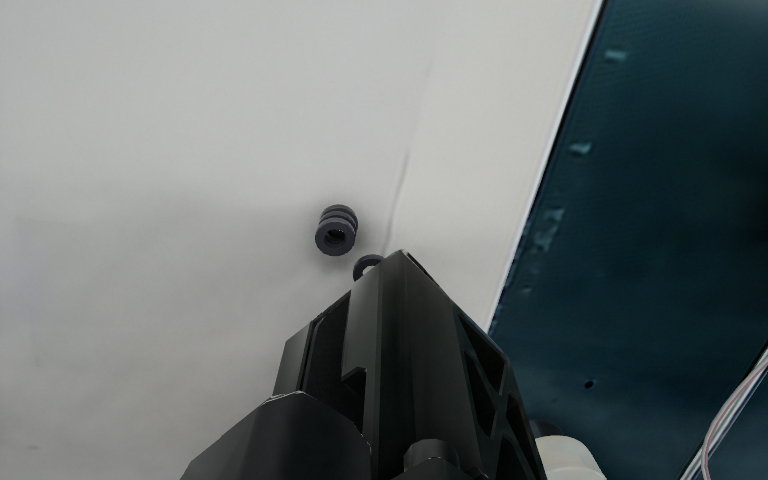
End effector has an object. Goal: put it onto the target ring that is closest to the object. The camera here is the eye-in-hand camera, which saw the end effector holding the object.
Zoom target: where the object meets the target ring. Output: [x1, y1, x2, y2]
[280, 180, 480, 380]
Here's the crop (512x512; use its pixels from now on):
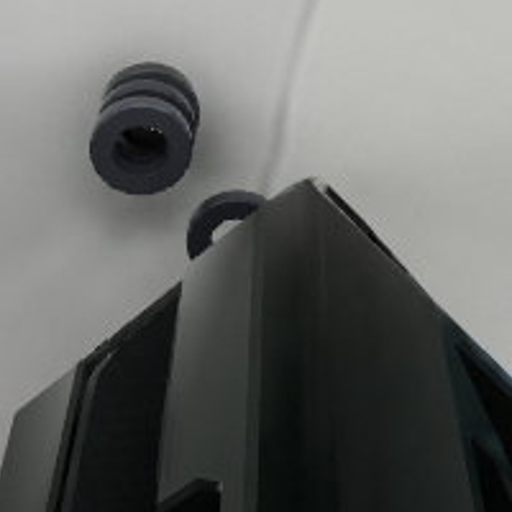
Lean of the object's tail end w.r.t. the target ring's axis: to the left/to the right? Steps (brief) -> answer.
Leading end at [237, 233]
10 mm back along its center line: [235, 289]
If it were straight, that would be at [246, 291]
The difference has a component of 10.9 px to the left
At about 11.5 px/mm, that's 10.9 / 11.5 = 0.9 mm
Its tail end leans asin(0.9 / 10) = 5° that way, so its leading end points to the right
=> left
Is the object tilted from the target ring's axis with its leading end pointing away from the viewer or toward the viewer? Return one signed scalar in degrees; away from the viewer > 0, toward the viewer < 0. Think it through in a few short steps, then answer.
Leading end at [237, 233]
10 mm back along its center line: [235, 289]
If it were straight, that would be at [246, 291]
The difference has a component of 2.2 px toward the viewer
At about 9.71 px/mm, that's 2.2 / 9.71 = 0.2 mm
Its tail end leans asin(0.2 / 10) = 1° that way, so its leading end points away from the viewer
=> 1
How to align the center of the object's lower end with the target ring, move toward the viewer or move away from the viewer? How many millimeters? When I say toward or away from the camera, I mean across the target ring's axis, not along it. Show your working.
Leading end at [237, 233], target ring at [141, 151]
Gap along the axis ≈ 2.1 mm
Pushed straight on, it lands at [236, 222]
Its miss has a component of 79.6 px away from the viewer
Scale that way ≈ 9.42 px/mm
Offset = 79.6 / 9.42 = 8.5 mm
=> toward, 8.5 mm
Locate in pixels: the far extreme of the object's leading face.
[241, 276]
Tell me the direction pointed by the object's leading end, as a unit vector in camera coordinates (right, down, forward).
[0.00, -0.43, 0.90]
